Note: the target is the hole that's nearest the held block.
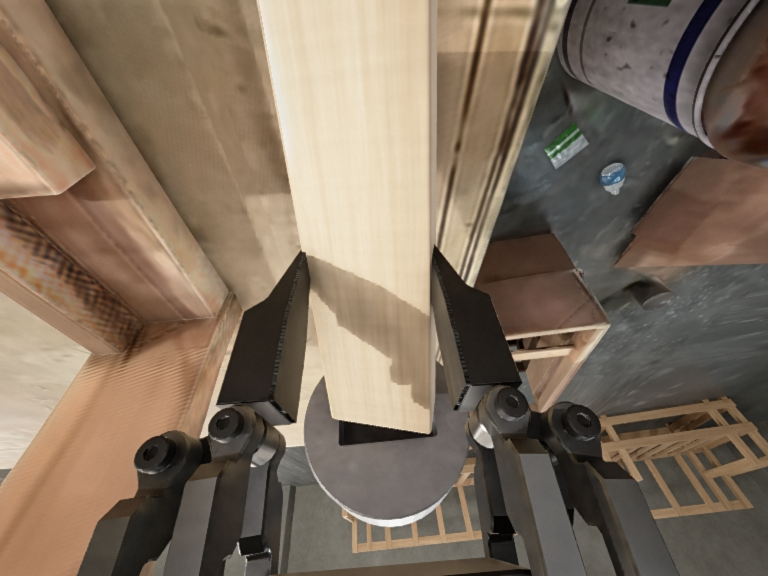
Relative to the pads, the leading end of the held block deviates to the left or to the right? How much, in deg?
0°
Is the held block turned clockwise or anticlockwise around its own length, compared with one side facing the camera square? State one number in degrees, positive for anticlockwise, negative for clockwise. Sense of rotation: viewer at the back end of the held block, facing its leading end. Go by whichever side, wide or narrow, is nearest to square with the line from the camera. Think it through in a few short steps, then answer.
Across its leading end, its midline runs from (340, 401) to (433, 414)
Square to the camera, that would run from (337, 412) to (432, 403)
So it's rolled about 17° clockwise
Answer: -17
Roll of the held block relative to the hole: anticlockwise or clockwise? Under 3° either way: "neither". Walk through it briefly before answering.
Across its leading end, its midline runs from (340, 401) to (433, 414)
Matched to the hole, that would run from (337, 412) to (432, 403)
So it's rolled about 17° clockwise
Answer: Clockwise
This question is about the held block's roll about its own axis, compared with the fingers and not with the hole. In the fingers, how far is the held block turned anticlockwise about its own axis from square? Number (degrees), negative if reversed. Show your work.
Across its leading end, its midline runs from (340, 401) to (433, 414)
Square in the fingers, that would run from (337, 411) to (432, 403)
So it's rolled about 16° clockwise
Answer: -16
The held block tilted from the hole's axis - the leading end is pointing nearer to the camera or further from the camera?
Nearer
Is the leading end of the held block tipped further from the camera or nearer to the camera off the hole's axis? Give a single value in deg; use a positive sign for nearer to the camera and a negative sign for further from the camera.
+24
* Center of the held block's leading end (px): (385, 407)
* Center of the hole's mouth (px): (386, 414)
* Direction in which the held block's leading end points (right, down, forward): [0.06, 0.92, 0.39]
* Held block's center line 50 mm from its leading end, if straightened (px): (379, 356)
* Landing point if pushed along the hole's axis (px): (385, 414)
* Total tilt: 24°
